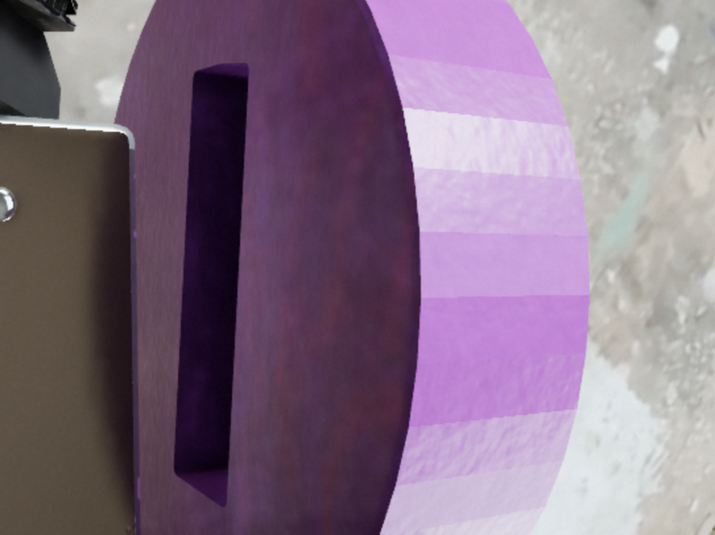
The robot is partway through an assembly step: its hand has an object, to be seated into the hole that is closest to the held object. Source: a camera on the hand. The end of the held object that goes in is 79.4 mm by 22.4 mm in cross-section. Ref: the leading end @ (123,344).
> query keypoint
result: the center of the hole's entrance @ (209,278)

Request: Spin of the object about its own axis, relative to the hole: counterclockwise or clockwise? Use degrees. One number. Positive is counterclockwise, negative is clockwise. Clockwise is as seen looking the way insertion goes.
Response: 8
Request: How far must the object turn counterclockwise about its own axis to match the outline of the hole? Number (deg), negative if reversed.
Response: -8
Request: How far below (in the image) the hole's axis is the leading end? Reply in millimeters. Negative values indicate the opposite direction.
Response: 12.1
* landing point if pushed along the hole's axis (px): (203,340)
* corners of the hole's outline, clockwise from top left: (193,68), (249,59), (226,510), (173,473)
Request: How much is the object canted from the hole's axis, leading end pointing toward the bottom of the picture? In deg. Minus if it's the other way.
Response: -1
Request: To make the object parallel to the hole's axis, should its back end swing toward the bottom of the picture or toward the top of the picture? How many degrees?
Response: up, 1°
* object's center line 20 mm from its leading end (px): (12,351)
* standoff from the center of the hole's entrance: 15.8 mm
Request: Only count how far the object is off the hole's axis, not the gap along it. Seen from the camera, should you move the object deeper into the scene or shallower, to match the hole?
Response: Shallower
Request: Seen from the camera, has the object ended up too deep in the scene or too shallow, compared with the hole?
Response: Too deep
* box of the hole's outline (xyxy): [173, 59, 249, 510]
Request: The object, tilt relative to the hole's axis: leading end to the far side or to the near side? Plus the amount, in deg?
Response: far side, 3°
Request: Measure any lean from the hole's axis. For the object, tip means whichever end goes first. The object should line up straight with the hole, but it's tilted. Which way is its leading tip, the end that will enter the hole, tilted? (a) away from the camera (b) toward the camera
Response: a
